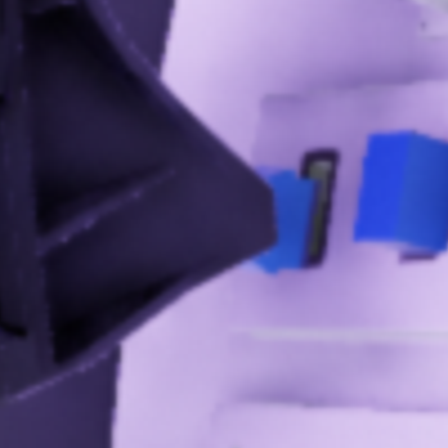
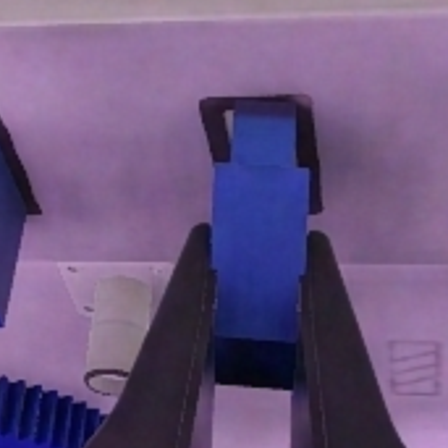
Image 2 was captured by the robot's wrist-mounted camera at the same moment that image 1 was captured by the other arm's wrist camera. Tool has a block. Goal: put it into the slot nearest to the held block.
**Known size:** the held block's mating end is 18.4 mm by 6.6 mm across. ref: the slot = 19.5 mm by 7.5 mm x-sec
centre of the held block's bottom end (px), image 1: [304, 224]
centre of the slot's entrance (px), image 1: [312, 208]
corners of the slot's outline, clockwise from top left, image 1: [308, 162], [331, 160], [317, 255], [294, 255]
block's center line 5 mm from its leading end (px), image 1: [288, 222]
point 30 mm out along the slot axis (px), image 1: [213, 185]
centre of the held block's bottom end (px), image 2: [262, 153]
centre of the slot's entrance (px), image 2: [264, 159]
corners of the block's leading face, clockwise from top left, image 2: [234, 99], [296, 102], [289, 203], [232, 199]
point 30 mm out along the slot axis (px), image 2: [253, 409]
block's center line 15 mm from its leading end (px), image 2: [257, 267]
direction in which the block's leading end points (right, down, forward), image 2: [0.12, -0.72, 0.68]
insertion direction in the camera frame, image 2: [0.12, -0.76, 0.64]
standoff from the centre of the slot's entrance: 1.6 mm
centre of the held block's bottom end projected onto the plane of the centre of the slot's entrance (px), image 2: [263, 141]
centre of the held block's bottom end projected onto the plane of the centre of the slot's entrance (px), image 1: [309, 225]

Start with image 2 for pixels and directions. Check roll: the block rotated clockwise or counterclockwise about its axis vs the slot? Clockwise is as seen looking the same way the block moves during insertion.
clockwise

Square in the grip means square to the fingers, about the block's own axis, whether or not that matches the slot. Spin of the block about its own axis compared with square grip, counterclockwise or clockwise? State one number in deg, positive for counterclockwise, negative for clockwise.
0

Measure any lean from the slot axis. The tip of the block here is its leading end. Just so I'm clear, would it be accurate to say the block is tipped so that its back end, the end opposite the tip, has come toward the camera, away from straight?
Yes

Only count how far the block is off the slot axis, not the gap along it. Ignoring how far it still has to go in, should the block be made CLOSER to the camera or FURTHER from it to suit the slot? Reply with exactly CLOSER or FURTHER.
FURTHER
